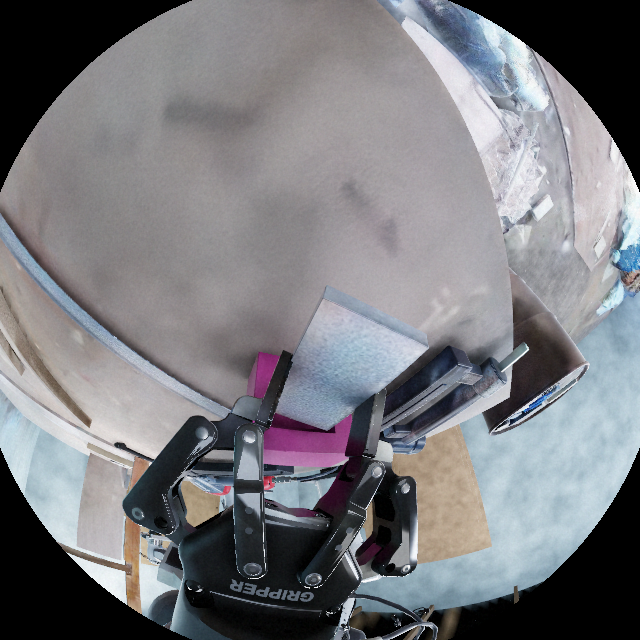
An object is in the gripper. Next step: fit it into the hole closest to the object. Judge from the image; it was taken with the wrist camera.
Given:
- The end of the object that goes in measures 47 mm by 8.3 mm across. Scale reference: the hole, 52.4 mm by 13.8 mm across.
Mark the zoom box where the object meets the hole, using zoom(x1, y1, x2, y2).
zoom(230, 270, 450, 490)
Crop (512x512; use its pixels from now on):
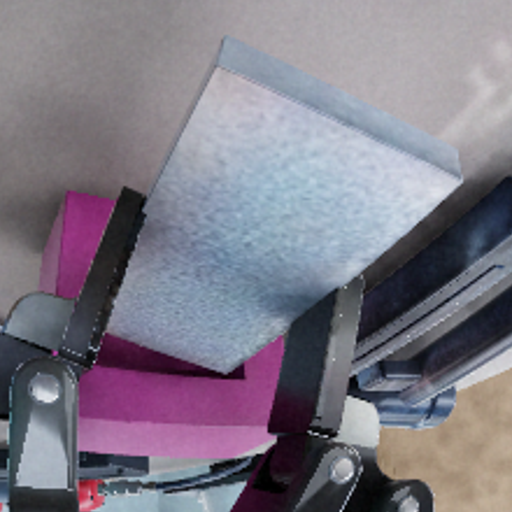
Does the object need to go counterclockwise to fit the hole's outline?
Yes
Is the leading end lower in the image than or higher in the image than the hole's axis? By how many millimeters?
Higher, 1.2 mm
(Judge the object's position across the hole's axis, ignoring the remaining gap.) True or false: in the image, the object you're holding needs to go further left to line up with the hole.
False
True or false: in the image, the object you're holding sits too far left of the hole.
True
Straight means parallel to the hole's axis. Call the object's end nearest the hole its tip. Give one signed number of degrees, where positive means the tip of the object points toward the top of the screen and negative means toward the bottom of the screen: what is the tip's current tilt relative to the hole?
4
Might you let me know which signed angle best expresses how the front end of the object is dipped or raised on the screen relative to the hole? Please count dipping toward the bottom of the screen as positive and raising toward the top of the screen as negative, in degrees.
-4°
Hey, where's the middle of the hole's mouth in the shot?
(170, 355)
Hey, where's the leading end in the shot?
(160, 340)
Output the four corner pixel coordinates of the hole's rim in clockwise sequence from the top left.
(91, 324), (241, 343), (245, 380), (90, 365)
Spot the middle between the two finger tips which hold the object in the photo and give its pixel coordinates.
(234, 240)
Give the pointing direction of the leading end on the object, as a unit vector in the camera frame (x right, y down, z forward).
[-0.36, 0.64, 0.67]
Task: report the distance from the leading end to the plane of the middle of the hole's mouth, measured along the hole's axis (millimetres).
6.9 mm
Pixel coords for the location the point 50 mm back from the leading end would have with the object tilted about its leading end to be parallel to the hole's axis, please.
(231, 261)
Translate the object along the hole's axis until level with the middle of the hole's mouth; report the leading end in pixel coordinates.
(152, 348)
